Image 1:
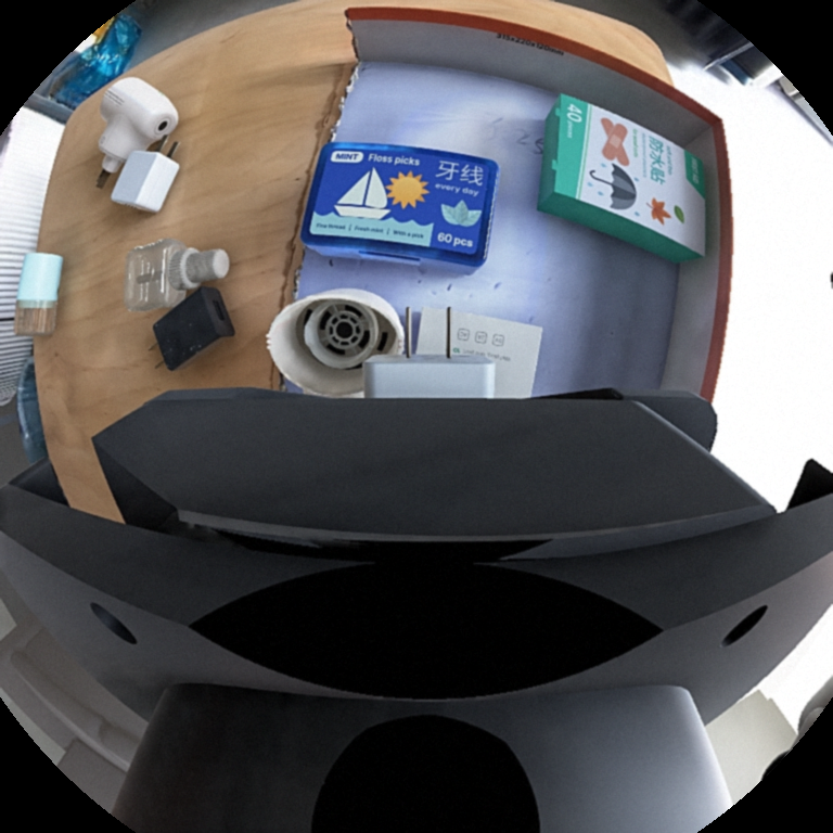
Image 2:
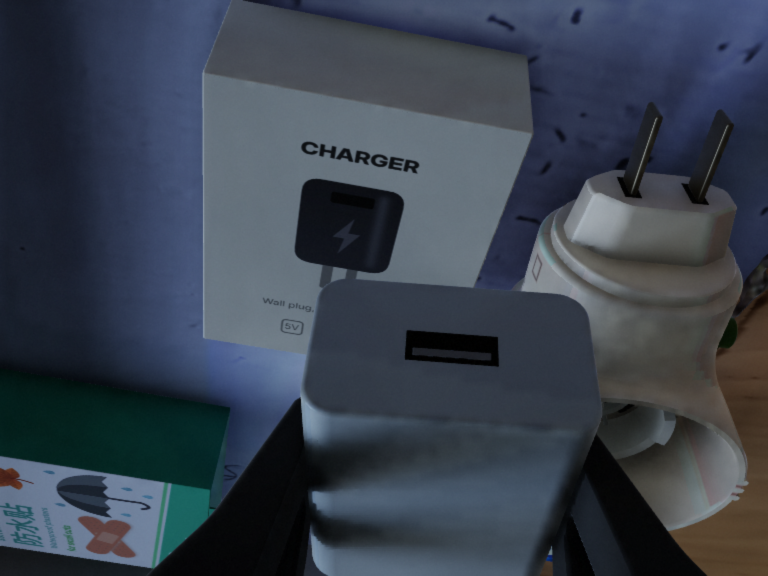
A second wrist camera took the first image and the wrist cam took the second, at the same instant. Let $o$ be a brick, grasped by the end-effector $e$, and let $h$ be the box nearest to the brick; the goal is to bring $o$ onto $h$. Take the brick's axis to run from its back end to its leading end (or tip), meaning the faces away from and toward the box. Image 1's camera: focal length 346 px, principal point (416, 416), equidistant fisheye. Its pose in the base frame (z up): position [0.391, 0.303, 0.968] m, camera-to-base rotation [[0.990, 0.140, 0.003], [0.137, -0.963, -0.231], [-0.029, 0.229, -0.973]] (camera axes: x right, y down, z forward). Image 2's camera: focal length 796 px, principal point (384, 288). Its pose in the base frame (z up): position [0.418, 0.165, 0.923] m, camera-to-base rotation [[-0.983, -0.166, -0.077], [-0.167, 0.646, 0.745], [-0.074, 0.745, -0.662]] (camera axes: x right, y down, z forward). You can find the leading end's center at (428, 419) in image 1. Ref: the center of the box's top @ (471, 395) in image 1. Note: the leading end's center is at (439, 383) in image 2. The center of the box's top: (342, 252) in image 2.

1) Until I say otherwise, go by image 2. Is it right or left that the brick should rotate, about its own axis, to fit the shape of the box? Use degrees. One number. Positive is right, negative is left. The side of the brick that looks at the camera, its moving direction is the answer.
8.1
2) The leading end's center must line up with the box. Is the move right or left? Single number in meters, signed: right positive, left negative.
-0.020
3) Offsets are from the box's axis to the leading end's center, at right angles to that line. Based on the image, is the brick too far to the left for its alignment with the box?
No
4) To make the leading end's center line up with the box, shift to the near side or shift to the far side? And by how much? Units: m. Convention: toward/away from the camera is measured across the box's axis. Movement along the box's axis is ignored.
Far side, 0.004 m
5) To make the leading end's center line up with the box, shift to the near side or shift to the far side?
Far side
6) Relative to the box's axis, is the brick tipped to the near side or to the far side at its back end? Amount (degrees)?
Near side, 2.6 degrees
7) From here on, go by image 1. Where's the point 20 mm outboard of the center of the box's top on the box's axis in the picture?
(478, 403)
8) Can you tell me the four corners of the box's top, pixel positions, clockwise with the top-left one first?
(421, 305), (543, 326), (513, 475), (400, 461)
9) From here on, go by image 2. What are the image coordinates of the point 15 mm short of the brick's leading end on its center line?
(437, 460)
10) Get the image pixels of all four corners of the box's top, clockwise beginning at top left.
(200, 70), (536, 132), (440, 377), (202, 339)
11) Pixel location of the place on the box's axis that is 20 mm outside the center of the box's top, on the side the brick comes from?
(330, 331)
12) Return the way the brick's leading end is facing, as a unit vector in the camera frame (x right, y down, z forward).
[0.07, -0.71, 0.70]
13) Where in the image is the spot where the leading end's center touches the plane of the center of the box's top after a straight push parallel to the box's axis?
(444, 246)
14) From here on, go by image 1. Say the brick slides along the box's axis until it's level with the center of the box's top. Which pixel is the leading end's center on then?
(428, 402)
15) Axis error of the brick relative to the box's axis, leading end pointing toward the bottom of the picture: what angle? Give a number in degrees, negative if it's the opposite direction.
-2.6
